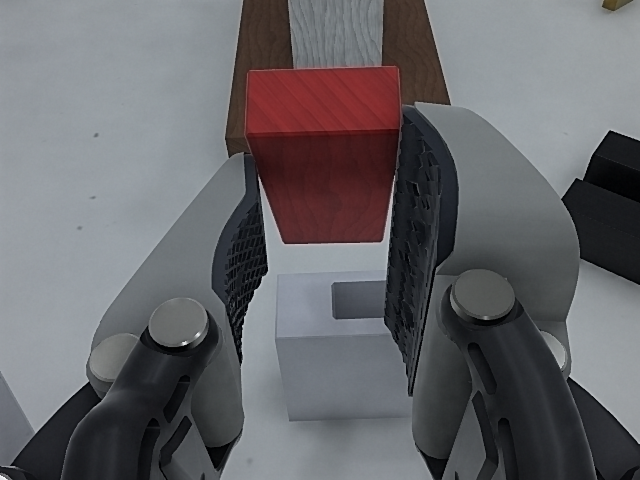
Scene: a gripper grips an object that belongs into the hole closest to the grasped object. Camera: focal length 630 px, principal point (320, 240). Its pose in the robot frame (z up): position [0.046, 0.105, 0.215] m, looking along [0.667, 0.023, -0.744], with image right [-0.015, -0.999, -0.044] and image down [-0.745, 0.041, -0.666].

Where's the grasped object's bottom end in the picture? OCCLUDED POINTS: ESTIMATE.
(332, 235)

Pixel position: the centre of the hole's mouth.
(383, 298)

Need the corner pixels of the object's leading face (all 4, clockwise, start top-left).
(283, 227), (382, 225), (383, 243), (282, 245)

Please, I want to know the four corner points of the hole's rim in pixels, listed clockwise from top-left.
(331, 282), (432, 278), (438, 315), (332, 319)

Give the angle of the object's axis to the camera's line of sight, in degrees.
21

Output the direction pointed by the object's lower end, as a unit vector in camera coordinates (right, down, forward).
[0.05, 0.35, 0.93]

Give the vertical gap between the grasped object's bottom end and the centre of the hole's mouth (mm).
28.9

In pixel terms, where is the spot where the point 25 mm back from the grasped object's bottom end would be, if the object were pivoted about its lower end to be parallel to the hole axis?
(329, 168)

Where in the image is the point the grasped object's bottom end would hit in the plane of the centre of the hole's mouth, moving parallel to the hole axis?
(335, 297)

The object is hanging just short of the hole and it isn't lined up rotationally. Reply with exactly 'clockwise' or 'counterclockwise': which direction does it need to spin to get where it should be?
counterclockwise

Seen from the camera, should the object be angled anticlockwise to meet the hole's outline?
Yes

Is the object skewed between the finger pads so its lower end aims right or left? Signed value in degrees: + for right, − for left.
1

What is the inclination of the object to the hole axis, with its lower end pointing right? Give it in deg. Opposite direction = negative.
-1

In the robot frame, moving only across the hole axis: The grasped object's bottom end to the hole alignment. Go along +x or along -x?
-x

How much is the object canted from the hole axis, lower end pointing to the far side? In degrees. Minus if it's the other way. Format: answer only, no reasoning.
21

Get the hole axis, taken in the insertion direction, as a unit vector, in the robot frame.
[0.00, 0.00, -1.00]

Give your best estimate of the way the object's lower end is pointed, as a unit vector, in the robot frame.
[0.36, -0.01, -0.93]

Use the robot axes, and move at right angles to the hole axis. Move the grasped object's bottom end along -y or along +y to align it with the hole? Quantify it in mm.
15.0 mm -y

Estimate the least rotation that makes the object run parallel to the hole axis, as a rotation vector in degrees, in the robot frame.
[1, 21, 0]
